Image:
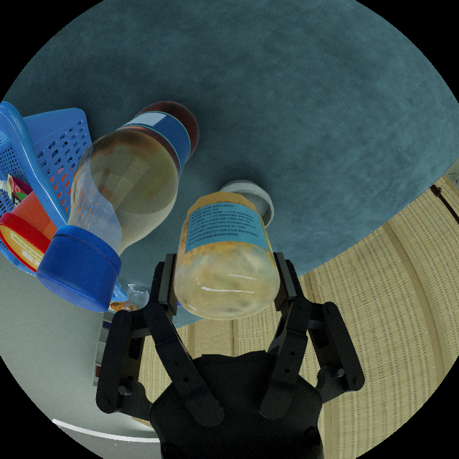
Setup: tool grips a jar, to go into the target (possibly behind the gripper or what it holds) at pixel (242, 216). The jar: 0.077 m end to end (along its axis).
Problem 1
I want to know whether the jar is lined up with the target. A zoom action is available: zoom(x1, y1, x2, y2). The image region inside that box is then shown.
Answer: zoom(100, 110, 350, 360)
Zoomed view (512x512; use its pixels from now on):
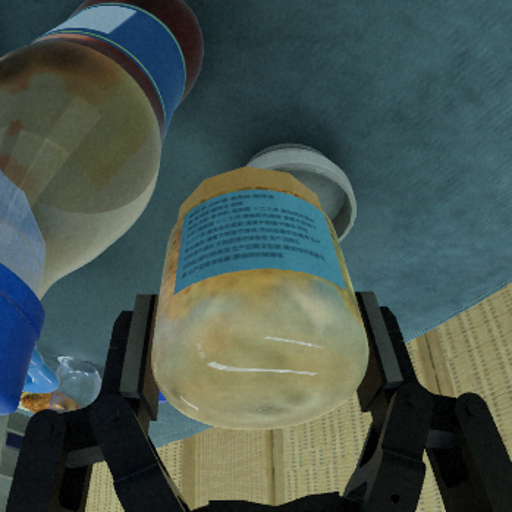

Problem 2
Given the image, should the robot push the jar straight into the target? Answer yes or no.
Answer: No. Tilt the jar's back end 4 degrees to the left and 5 degrees away from the viewer, pivoting on its leading end. Move the jar 1.93 cm to the right and 2.51 cm away from the viewer. Then guide it straight in.
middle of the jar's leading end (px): (251, 230)
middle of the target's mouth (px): (291, 218)
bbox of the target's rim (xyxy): [231, 169, 351, 257]
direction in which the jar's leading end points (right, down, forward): [-0.07, -0.68, 0.73]
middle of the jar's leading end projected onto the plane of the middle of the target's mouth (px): (252, 182)
